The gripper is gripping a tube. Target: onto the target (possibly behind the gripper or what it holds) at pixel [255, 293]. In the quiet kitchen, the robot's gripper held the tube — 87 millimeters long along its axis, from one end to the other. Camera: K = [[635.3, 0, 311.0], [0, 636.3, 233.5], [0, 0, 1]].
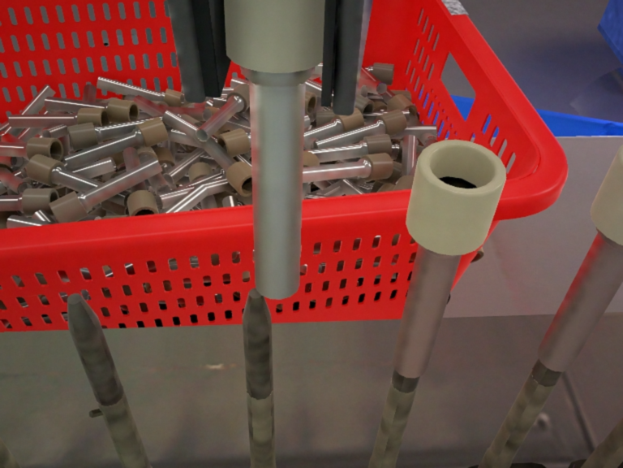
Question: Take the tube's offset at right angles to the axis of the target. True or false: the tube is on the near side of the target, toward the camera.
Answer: True
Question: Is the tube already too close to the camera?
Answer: Yes
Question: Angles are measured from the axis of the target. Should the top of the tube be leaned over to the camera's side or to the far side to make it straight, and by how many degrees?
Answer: To the camera's side, 8 degrees.
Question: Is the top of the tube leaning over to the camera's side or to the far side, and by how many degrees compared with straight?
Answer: To the far side, 8 degrees.
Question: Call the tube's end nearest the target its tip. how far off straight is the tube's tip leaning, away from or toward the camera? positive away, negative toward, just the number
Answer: -8°
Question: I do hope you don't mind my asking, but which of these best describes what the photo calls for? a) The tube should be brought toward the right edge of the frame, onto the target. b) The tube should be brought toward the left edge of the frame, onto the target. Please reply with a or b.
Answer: b
